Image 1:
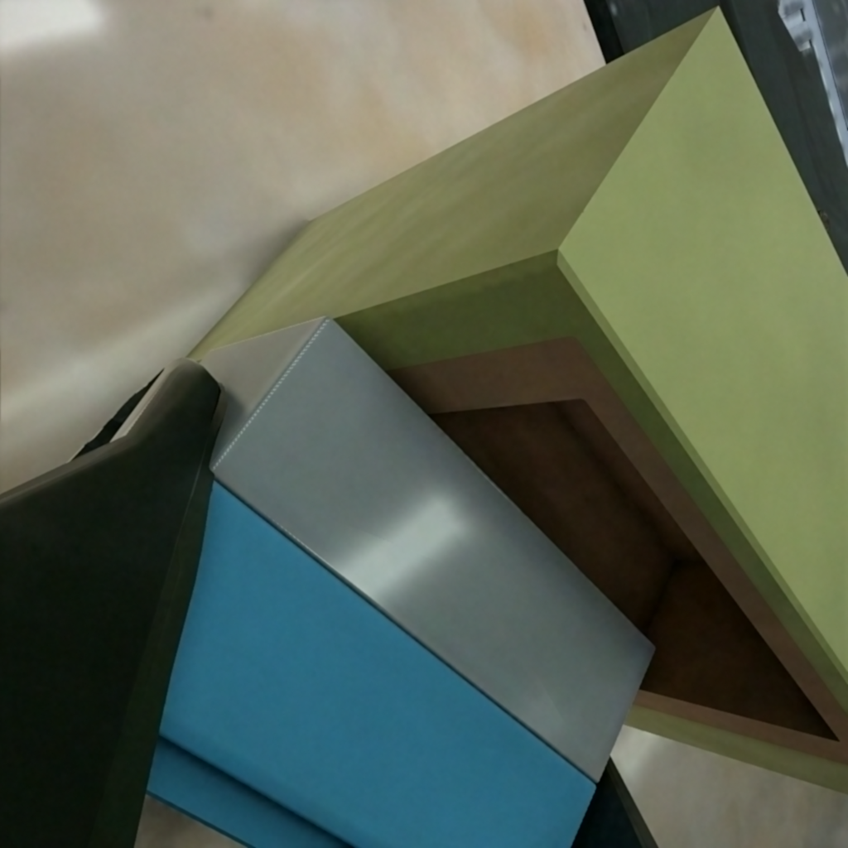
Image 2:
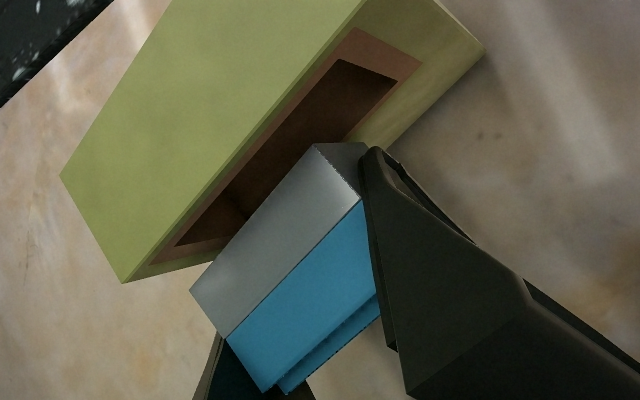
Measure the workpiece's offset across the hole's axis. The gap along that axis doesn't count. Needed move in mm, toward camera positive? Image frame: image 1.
-3.2 mm
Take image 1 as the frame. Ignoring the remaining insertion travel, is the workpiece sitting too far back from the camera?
No.
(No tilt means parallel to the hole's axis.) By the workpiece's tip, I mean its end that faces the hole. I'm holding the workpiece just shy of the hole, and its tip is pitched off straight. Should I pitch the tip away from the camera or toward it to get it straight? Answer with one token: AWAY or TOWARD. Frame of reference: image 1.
AWAY
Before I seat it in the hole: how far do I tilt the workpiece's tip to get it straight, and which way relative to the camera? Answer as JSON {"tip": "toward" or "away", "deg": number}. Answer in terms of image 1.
{"tip": "away", "deg": 4}
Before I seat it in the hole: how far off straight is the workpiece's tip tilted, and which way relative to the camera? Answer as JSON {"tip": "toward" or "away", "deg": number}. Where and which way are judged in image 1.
{"tip": "toward", "deg": 4}
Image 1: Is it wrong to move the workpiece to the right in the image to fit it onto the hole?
No
